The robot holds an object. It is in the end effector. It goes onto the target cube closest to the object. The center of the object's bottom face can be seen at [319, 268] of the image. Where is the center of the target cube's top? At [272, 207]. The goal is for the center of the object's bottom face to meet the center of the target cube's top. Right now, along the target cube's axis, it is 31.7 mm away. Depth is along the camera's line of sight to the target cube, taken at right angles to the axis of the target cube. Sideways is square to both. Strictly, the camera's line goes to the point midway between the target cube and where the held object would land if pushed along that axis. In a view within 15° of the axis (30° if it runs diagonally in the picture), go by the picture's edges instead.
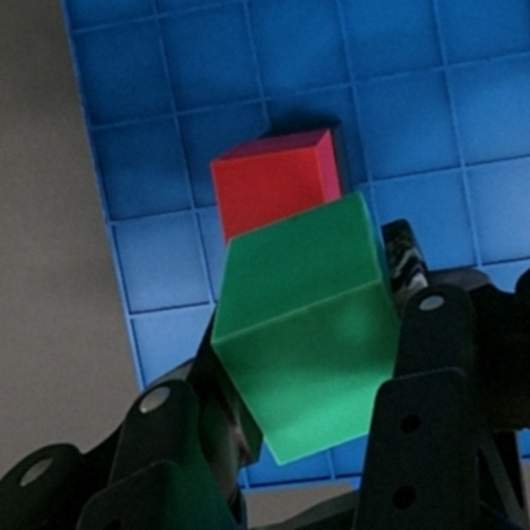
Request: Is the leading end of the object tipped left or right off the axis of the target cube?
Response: Left

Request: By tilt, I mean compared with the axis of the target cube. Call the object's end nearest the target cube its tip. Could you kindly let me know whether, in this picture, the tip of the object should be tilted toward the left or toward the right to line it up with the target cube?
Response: The tip should be tilted toward the right.

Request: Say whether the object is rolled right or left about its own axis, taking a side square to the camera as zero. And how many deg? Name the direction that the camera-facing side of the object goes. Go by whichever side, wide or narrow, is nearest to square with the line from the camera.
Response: Left, 16.8 degrees

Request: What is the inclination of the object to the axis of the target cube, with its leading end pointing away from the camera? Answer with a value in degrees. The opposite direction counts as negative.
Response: -7.9

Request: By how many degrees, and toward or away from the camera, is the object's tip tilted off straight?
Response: 7.9 degrees, toward the camera.

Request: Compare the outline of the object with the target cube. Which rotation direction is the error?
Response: Counterclockwise

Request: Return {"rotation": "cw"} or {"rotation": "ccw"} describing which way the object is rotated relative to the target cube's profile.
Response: {"rotation": "ccw"}

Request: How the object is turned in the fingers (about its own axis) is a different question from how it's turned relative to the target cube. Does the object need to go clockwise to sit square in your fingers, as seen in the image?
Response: No

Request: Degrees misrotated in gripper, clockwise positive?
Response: +1.5°

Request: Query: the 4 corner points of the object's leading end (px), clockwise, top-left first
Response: [228, 237], [360, 189], [403, 296], [281, 341]

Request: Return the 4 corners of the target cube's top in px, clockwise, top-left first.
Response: [208, 161], [317, 144], [336, 254], [228, 268]

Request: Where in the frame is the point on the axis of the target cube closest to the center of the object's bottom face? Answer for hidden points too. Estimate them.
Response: [245, 243]
